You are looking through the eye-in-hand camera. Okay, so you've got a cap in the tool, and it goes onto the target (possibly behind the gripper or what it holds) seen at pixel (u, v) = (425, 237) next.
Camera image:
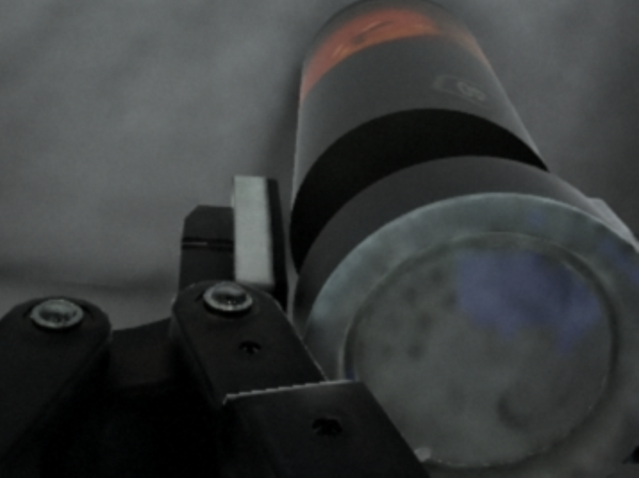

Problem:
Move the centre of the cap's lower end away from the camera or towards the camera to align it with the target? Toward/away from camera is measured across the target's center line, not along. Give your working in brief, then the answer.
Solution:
Leading end at x=460, y=313, target at x=425, y=237
Gap along the axis ≈ 31.0 mm
Pushed straight on, it lands at x=437, y=212
Its miss has a component of 22.4 px towards the camera
Scale that way ≈ 6.21 px/mm
Offset = 22.4 / 6.21 = 3.6 mm
Answer: away
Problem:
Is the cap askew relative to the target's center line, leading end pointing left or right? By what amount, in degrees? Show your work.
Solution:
Leading end at x=460, y=313
10 mm back along its center line: x=480, y=355
If it were straight, that would be at x=471, y=357
The difference has a component of 9.2 px right
At about 9.19 px/mm, that's 9.2 / 9.19 = 1.0 mm
Its rear end leans asin(1.0 / 10) = 6° that way, so its leading end points left
Answer: 6 deg left
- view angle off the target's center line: 25 deg
